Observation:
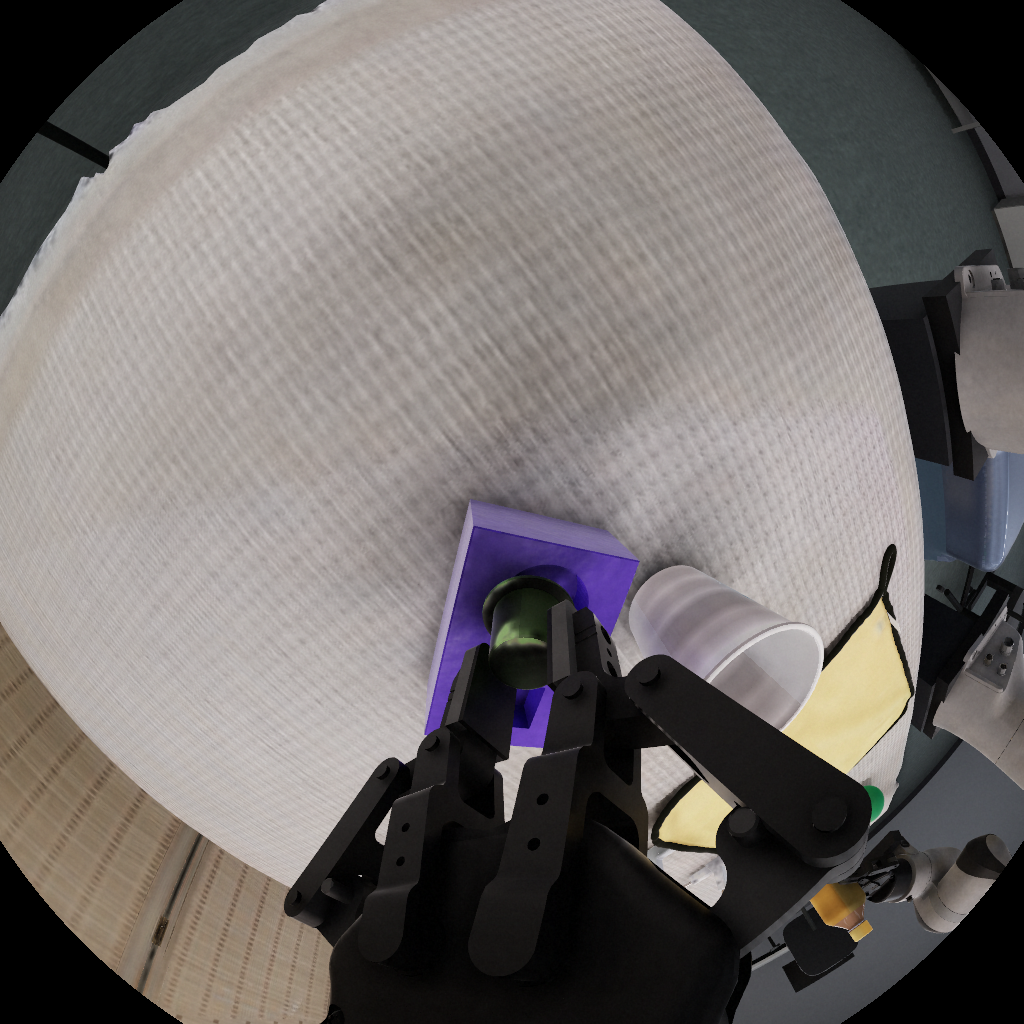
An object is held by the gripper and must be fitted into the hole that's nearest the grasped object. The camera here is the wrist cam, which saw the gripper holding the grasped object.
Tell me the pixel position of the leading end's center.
[529, 614]
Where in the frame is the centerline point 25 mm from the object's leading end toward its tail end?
[525, 658]
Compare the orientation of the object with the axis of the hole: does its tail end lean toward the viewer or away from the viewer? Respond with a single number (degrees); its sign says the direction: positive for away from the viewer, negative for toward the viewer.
1.7
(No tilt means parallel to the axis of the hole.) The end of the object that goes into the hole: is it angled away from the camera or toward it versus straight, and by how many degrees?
Toward the camera, 1.7°
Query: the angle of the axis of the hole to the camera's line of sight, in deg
30.9°
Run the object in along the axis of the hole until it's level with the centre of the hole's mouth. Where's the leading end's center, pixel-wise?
[525, 604]
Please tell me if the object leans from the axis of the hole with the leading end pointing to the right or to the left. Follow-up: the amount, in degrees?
Right, 12.5°
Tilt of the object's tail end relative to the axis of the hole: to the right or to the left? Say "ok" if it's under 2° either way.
Left
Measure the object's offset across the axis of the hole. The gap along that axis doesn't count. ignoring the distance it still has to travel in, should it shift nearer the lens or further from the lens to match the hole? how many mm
further from the lens, 4.3 mm
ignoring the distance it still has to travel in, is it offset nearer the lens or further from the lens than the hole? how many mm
nearer the lens, 4.3 mm
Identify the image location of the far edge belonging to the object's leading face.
[542, 648]
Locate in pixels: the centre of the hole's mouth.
[543, 607]
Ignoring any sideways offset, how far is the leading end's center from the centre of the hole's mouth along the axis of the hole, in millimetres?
8.2 mm
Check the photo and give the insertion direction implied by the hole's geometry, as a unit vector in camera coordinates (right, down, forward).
[-0.12, -0.27, 0.96]
